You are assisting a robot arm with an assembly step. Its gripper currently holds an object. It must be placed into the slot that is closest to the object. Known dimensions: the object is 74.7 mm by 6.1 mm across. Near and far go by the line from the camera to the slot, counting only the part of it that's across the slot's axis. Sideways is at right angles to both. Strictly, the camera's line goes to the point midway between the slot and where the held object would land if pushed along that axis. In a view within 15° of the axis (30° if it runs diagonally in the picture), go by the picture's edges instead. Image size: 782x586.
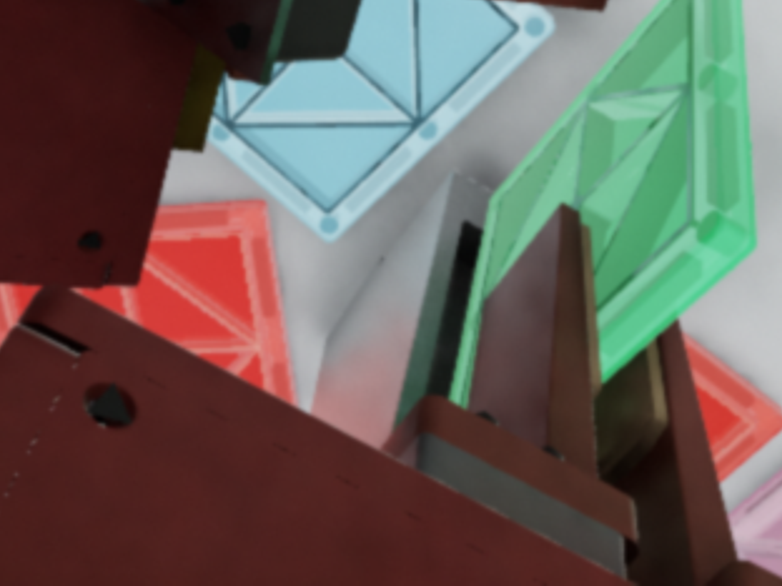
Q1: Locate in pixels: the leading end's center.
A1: (476, 334)

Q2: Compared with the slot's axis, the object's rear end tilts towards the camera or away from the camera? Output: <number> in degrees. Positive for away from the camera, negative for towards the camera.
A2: -4

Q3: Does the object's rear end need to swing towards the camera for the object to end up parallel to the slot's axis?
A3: no

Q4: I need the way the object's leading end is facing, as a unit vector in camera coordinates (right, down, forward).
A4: [-0.43, 0.65, 0.62]

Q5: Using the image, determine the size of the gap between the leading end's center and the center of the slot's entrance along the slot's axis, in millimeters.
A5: 3 mm

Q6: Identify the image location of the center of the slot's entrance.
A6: (455, 355)

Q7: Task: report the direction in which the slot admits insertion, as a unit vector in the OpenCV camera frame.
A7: [-0.45, 0.69, 0.57]

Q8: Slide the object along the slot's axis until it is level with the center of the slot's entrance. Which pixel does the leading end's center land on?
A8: (468, 343)

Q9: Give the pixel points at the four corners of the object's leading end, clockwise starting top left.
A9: (488, 200), (513, 213), (460, 507), (429, 491)

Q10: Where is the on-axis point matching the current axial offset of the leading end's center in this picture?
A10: (463, 346)

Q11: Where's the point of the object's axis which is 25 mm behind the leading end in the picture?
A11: (549, 258)

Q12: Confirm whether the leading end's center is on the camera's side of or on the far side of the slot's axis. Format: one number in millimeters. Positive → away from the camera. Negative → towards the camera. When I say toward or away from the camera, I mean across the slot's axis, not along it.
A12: 5

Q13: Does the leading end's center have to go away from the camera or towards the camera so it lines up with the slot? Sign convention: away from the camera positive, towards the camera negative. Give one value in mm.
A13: -5
